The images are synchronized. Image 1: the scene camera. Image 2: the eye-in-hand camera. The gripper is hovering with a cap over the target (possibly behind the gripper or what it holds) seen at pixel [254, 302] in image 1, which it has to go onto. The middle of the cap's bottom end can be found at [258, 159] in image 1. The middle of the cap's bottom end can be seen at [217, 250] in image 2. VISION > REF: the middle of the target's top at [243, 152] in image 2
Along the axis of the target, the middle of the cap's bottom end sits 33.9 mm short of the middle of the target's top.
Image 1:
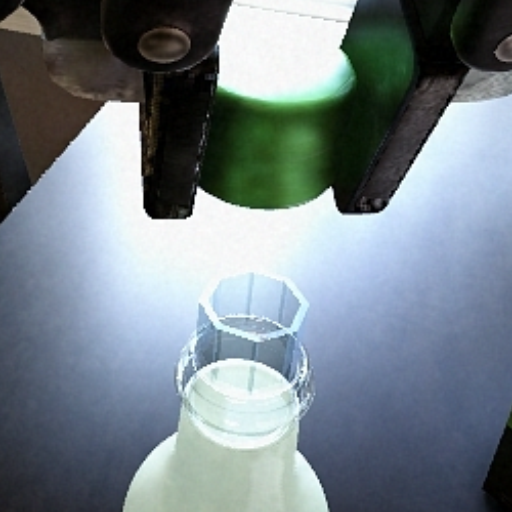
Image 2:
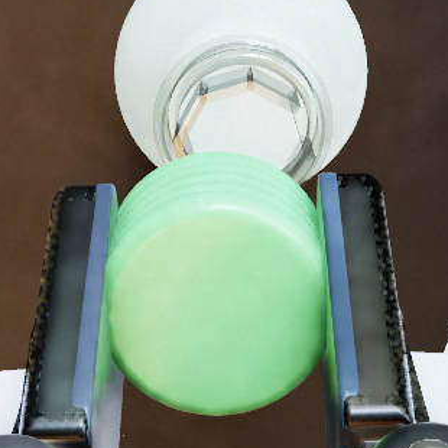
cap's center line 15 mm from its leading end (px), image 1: [269, 77]
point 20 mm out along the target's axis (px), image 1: [265, 215]
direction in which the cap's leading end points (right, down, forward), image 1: [-0.09, 0.77, 0.63]
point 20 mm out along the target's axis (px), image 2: [245, 186]
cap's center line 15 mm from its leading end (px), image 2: [216, 304]
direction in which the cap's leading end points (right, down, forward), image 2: [-0.01, -0.33, 0.94]
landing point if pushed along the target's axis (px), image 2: [220, 181]
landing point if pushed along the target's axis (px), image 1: [239, 319]
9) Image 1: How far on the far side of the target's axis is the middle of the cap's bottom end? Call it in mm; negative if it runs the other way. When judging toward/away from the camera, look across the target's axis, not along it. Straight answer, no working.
-5
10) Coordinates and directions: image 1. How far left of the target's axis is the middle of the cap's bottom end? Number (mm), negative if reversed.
2
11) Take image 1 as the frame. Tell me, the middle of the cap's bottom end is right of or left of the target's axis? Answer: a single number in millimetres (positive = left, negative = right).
2
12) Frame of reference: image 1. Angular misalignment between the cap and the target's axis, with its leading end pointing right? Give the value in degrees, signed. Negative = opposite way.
-1.2
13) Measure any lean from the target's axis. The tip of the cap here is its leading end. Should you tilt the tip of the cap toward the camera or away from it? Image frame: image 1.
toward
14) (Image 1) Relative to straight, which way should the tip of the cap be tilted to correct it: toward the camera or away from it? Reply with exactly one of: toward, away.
toward
